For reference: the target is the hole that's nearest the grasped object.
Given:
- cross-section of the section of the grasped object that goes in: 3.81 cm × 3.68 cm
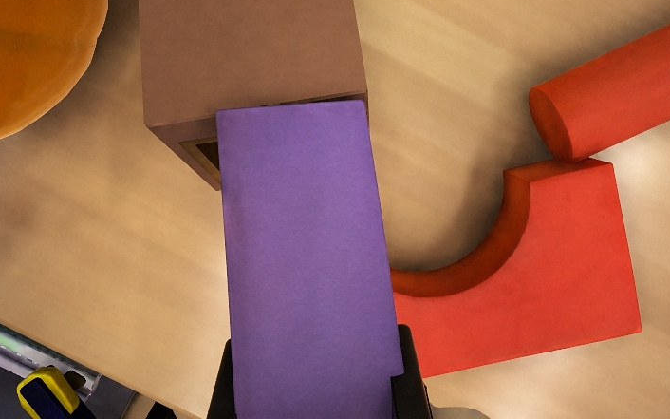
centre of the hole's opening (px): [271, 156]
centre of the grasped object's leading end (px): [288, 133]
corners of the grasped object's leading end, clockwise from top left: [215, 108], [365, 97], [345, 152], [225, 161]
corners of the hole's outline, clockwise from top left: [194, 144], [323, 124], [334, 165], [228, 181]
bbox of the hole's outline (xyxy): [194, 124, 334, 181]
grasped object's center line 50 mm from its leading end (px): [308, 318]
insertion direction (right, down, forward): [-0.12, -0.96, 0.27]
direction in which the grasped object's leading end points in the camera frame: [-0.12, -0.95, 0.28]
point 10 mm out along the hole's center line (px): [274, 186]
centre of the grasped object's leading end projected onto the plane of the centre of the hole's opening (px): [287, 124]
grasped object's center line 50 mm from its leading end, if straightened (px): [310, 318]

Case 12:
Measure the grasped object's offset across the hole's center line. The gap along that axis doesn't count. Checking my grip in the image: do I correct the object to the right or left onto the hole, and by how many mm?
Left, 5.8 mm

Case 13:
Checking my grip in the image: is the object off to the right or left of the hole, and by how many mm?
Right, 5.8 mm

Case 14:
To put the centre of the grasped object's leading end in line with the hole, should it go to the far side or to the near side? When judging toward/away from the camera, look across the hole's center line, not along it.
far side

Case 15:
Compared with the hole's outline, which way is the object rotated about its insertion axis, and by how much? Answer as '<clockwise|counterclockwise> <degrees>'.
clockwise 11

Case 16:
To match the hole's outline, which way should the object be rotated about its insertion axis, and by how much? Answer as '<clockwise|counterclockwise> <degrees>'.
counterclockwise 11

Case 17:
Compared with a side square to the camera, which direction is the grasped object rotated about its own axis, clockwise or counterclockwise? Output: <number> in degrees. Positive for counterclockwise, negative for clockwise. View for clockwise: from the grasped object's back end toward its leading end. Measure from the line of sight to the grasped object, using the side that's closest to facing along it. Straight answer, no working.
-4

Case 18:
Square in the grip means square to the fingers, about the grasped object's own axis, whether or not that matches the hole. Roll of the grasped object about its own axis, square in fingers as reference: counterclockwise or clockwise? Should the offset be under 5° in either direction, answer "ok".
clockwise
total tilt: 1°
